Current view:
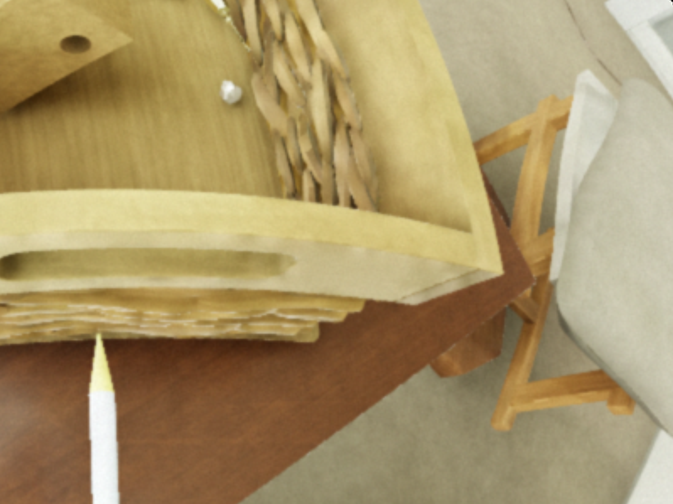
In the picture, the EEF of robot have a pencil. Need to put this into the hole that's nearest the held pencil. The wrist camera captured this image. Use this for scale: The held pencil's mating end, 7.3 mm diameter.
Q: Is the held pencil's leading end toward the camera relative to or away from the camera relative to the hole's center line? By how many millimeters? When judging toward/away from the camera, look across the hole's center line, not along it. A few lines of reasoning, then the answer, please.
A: Leading end at (98,334), hole at (75,44)
Gap along the axis ≈ 110.7 mm
Pushed straight in, it lands at (81,45)
Its miss has a component of 0.6 px away from the camera
Scale that way ≈ 1.66 px/mm
Offset = 0.6 / 1.66 = 0.4 mm
=> 0.4 mm away
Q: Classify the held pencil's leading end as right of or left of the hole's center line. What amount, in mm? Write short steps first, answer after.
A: Leading end at (98,334), hole at (75,44)
Gap along the axis ≈ 110.7 mm
Pushed straight in, it lands at (81,45)
Its miss has a component of 5.5 px right
Scale that way ≈ 2.97 px/mm
Offset = 5.5 / 2.97 = 1.9 mm
=> 1.9 mm right
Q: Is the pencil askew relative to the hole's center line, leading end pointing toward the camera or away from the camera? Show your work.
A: If it were straight, the pencil would be seen about 77° from end-on
It's seen about 70° from end-on
Its back end leans 77 - 70 = 7° toward the camera, so its leading end points away from the camera
=> away
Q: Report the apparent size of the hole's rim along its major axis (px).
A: 32
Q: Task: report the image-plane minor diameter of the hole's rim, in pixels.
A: 18
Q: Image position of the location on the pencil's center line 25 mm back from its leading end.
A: (102,414)
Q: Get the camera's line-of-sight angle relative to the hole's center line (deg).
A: 50
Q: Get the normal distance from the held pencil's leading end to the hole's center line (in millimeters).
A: 1.9
